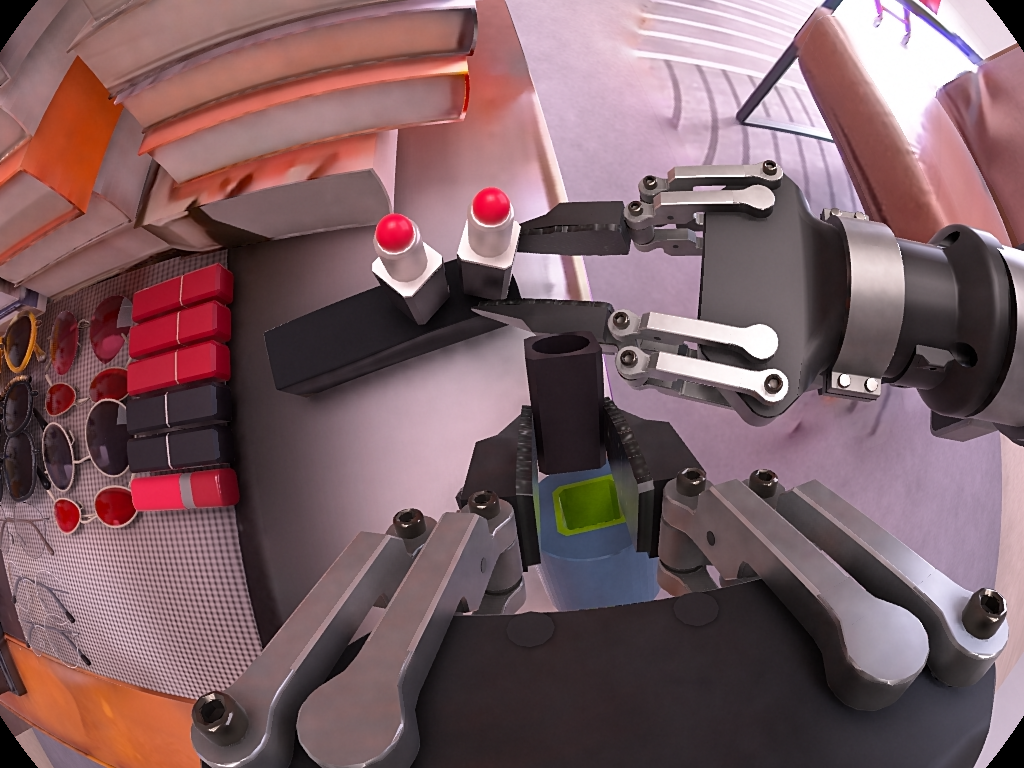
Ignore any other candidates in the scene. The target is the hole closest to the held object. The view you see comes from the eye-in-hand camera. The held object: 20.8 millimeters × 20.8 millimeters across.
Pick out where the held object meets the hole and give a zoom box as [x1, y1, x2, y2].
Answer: [410, 310, 700, 600]
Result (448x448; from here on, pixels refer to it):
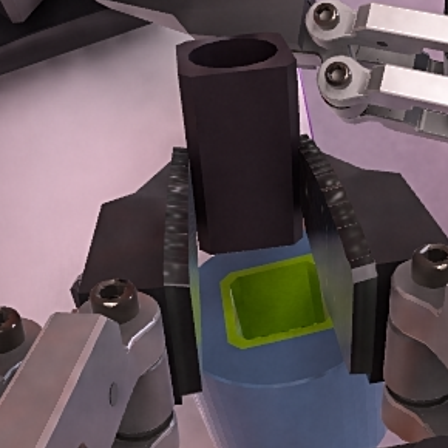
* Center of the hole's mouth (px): (278, 298)
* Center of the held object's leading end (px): (247, 228)
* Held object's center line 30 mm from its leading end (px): (236, 96)
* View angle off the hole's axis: 46°
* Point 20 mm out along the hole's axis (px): (265, 234)
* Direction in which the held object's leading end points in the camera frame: [0.13, 0.91, 0.39]
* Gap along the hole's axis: 25.8 mm
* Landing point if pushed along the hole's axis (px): (267, 313)
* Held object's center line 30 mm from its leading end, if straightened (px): (216, 103)
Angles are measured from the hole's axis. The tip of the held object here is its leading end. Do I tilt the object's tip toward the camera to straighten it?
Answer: No.
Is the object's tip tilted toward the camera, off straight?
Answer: Yes.
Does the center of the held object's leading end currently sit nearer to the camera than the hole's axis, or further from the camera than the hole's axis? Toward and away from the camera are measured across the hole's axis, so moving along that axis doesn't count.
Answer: Nearer
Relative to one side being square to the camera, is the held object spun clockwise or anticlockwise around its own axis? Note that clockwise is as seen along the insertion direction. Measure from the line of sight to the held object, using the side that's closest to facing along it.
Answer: Anticlockwise
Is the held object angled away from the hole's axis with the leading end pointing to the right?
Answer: No
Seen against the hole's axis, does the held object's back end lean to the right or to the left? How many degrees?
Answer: Right, 8°
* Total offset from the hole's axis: 5.4 mm
